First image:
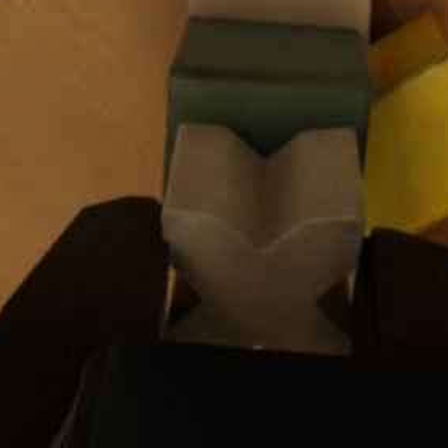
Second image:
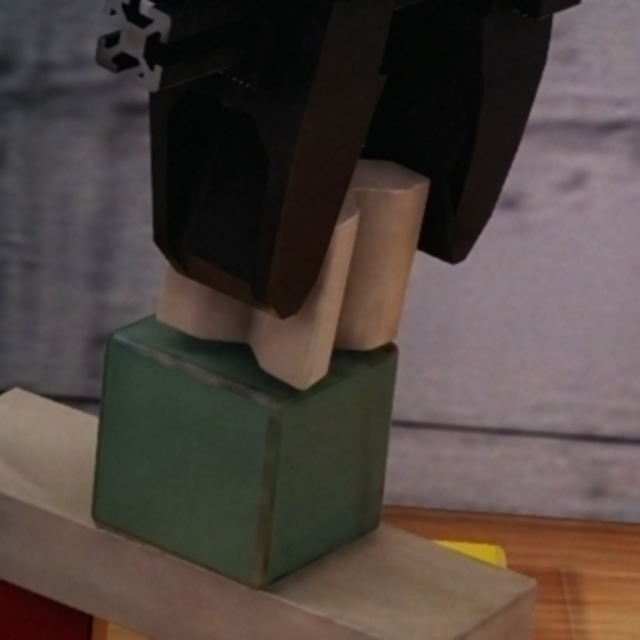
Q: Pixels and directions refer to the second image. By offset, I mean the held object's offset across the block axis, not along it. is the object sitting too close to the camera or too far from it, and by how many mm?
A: too close to the camera, 2 mm
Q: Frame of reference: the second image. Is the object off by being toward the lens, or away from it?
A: Toward the lens, 2 mm.
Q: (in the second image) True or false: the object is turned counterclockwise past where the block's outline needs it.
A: True
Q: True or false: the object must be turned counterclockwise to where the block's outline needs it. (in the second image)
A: False
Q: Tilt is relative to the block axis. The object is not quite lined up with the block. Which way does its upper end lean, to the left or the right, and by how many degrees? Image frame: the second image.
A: To the right, 5°
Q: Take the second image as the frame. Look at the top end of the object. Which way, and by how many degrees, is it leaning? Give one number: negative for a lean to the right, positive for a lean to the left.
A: -5°
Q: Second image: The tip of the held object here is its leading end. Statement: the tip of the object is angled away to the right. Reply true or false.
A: false
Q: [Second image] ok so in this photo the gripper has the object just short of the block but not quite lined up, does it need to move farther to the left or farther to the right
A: farther to the left
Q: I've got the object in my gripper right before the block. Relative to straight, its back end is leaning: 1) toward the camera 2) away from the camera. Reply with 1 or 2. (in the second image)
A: 1
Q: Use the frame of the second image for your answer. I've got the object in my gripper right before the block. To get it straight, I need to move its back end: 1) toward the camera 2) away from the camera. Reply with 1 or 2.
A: 2
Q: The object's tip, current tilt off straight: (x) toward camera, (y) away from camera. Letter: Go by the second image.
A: y
